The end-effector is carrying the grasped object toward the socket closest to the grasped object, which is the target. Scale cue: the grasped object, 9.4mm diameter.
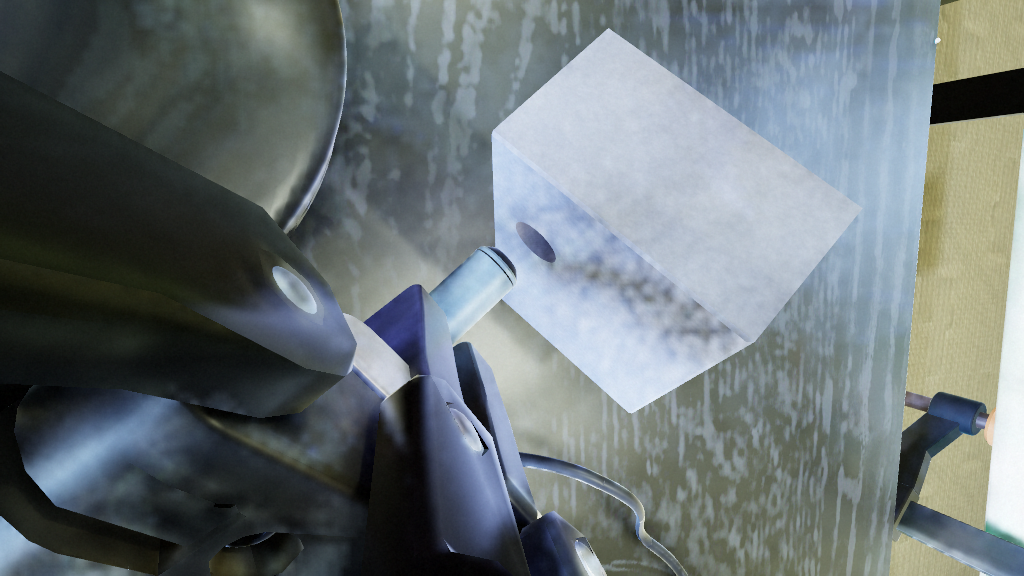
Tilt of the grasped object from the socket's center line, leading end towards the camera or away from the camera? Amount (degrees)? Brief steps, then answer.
Leading end at (506, 258)
10 mm back along its center line: (464, 296)
If it were straight, that would be at (466, 297)
The difference has a component of 0.5 px away from the camera
At about 1.09 px/mm, that's 0.5 / 1.09 = 0.5 mm
Its rear end leans asin(0.5 / 10) = 3° that way, so its leading end points towards the camera
Answer: towards, 3°
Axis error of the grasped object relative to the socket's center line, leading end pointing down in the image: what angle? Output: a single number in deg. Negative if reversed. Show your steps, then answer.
Leading end at (506, 258)
10 mm back along its center line: (464, 296)
If it were straight, that would be at (466, 297)
The difference has a component of 1.4 px up in the image
At about 5.82 px/mm, that's 1.4 / 5.82 = 0.2 mm
Its rear end leans asin(0.2 / 10) = 1° that way, so its leading end points down in the image
Answer: 1
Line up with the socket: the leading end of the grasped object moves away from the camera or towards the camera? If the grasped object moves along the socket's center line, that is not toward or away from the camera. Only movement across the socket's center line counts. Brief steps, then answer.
Leading end at (506, 258), socket at (535, 242)
Gap along the axis ≈ 7.5 mm
Pushed straight in, it lands at (534, 230)
Its miss has a component of 8.0 px towards the camera
Scale that way ≈ 1.89 px/mm
Offset = 8.0 / 1.89 = 4.2 mm
Answer: away
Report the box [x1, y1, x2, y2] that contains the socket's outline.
[515, 221, 555, 262]
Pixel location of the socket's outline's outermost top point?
(516, 223)
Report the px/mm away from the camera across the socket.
1.8
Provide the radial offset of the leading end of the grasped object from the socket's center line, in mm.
4.6 mm
